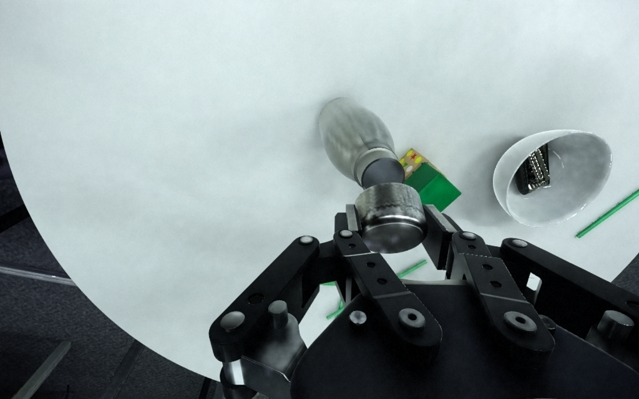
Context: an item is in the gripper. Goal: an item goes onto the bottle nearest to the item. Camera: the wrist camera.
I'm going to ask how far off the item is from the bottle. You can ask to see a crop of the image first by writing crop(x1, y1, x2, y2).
crop(320, 140, 450, 270)
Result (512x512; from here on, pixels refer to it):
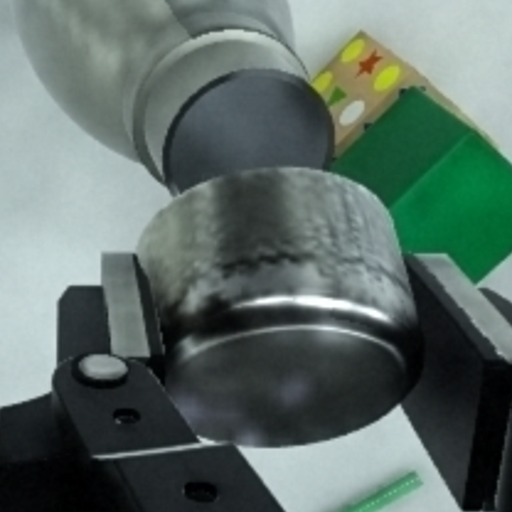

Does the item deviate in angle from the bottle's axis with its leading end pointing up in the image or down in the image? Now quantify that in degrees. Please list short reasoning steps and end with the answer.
Leading end at [260, 245]
20 mm back along its center line: [278, 353]
If it were straight, that would be at [301, 310]
The difference has a component of 50.0 px down in the image
At about 6.1 px/mm, that's 50.0 / 6.1 = 8.2 mm
Its back end leans asin(8.2 / 20) = 24° that way, so its leading end points up in the image
=> up, 24 deg

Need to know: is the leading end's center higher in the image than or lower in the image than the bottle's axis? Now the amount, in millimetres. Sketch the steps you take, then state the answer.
Leading end at [260, 245], bottle at [248, 152]
Gap along the axis ≈ 31.5 mm
Pushed straight on, it lands at [211, 168]
Its miss has a component of 15.6 px down in the image
Scale that way ≈ 5.1 px/mm
Offset = 15.6 / 5.1 = 3.1 mm
=> lower, 3.1 mm

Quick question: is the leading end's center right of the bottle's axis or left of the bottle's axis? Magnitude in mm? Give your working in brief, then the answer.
Leading end at [260, 245], bottle at [248, 152]
Gap along the axis ≈ 31.5 mm
Pushed straight on, it lands at [211, 168]
Its miss has a component of 36.2 px left
Scale that way ≈ 5.38 px/mm
Offset = 36.2 / 5.38 = 6.7 mm
=> left, 6.7 mm
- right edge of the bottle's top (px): [335, 150]
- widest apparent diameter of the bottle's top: 181 px
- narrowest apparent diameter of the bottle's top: 155 px
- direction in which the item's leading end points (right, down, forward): [0.03, -0.77, 0.64]
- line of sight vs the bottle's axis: 27 deg
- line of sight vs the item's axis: 52 deg
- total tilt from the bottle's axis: 25 deg
